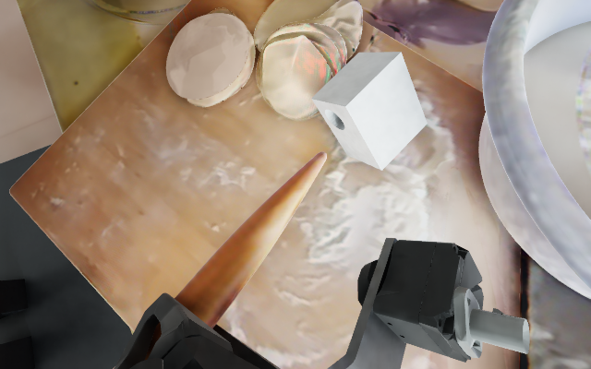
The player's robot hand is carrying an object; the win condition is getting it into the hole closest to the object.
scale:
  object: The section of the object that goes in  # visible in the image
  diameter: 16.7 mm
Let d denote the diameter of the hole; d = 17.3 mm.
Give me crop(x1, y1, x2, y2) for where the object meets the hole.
crop(240, 90, 370, 220)
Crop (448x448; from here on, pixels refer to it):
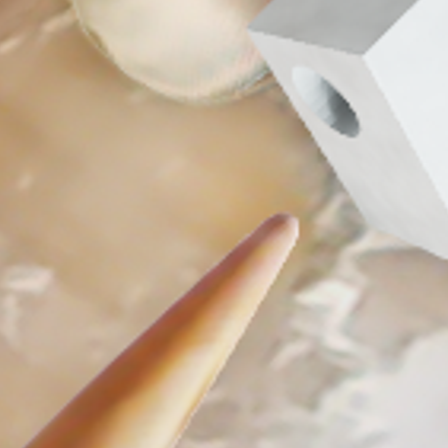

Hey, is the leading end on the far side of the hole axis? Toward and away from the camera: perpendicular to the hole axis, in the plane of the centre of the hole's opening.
Yes

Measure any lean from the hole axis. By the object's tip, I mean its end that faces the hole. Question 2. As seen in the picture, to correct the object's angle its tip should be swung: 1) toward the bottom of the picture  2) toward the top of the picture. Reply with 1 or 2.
1

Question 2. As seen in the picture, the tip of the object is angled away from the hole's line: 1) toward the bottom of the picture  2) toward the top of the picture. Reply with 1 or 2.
2

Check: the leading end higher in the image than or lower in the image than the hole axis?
Lower

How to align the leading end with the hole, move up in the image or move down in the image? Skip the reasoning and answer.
Up

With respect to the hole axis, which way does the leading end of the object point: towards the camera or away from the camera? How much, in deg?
Away, 10°

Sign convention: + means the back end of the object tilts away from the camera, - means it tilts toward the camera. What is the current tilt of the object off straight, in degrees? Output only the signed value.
-10
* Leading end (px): (290, 218)
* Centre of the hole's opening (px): (326, 102)
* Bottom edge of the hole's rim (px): (358, 136)
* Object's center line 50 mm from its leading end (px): (123, 423)
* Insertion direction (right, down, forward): [0.70, -0.70, 0.10]
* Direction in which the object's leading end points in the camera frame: [0.61, -0.74, 0.28]
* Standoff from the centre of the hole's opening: 19.6 mm
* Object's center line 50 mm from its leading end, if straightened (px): (101, 408)
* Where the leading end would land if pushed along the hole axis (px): (361, 146)
